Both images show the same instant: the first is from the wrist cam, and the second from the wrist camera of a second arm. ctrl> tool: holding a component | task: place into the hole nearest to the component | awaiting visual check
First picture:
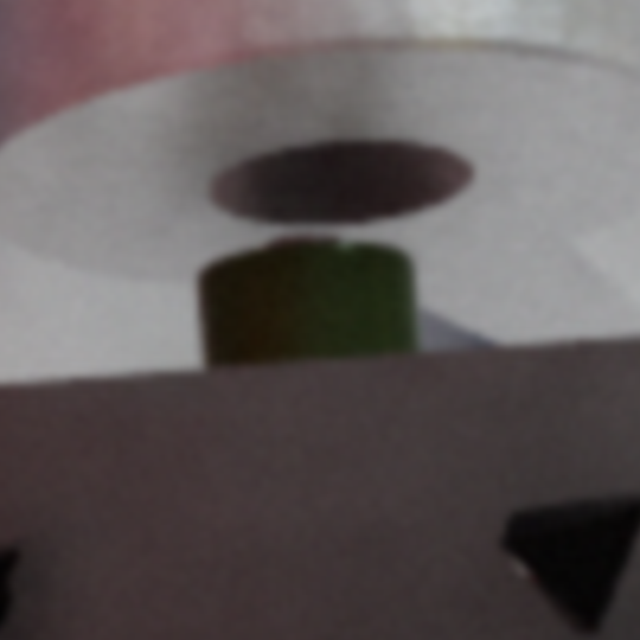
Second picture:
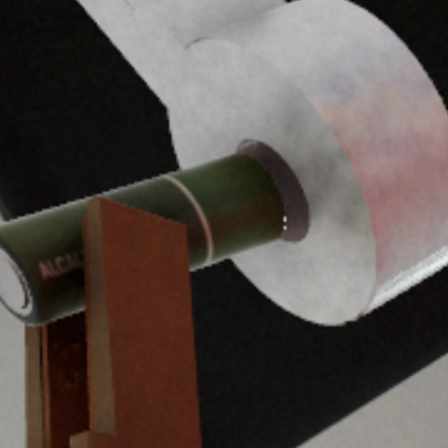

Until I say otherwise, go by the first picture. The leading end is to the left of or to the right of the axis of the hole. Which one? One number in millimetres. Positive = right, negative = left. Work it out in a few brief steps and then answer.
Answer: Leading end at [303, 240], hole at [341, 185]
Gap along the axis ≈ 3.5 mm
Pushed straight in, it lands at [299, 188]
Its miss has a component of 42.0 px left
Scale that way ≈ 15.35 px/mm
Offset = 42.0 / 15.35 = 2.7 mm
=> -2.7
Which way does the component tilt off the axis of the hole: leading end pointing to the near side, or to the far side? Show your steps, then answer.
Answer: If it were straight, the component would be seen about 73° from end-on
It's seen about 79° from end-on
Its tail end leans 79 - 73 = 6° to the far side, so its leading end points to the near side
=> near side
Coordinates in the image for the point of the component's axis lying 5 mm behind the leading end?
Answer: [309, 316]
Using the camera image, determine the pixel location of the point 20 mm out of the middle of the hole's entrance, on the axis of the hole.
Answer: [365, 485]
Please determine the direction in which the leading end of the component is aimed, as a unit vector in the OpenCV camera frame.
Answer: [-0.09, -0.98, 0.15]
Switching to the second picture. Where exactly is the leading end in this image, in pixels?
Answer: [265, 194]
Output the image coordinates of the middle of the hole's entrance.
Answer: [271, 192]
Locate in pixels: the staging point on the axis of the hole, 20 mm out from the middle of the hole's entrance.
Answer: [186, 234]
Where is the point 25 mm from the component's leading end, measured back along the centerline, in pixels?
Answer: [145, 234]
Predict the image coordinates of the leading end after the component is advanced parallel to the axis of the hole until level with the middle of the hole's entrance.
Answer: [279, 187]
